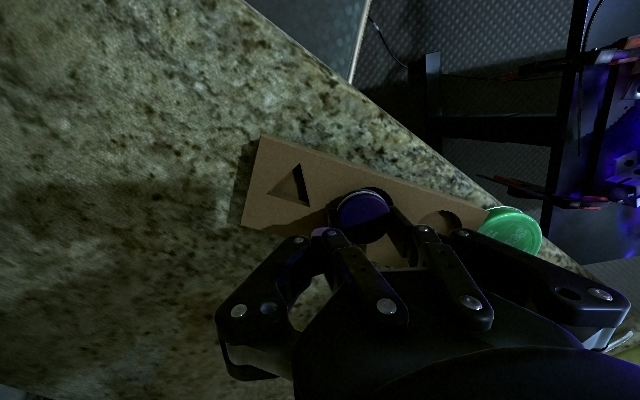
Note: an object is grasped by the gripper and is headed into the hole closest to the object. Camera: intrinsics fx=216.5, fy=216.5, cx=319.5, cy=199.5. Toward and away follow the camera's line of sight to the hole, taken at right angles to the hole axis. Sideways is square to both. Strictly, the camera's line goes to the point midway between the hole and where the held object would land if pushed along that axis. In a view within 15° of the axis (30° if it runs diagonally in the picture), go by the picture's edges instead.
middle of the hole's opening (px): x=367, y=212
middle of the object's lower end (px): x=360, y=213
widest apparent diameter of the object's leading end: 52 px
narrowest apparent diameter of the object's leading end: 46 px
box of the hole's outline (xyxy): [342, 187, 394, 234]
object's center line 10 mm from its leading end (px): x=363, y=218
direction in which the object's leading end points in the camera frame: [-0.02, -0.34, 0.94]
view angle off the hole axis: 27°
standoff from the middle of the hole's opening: 1 mm
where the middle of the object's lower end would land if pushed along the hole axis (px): x=360, y=213

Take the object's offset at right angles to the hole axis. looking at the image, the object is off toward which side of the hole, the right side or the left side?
the left side

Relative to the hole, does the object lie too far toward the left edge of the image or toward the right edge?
It lies too far toward the left edge.
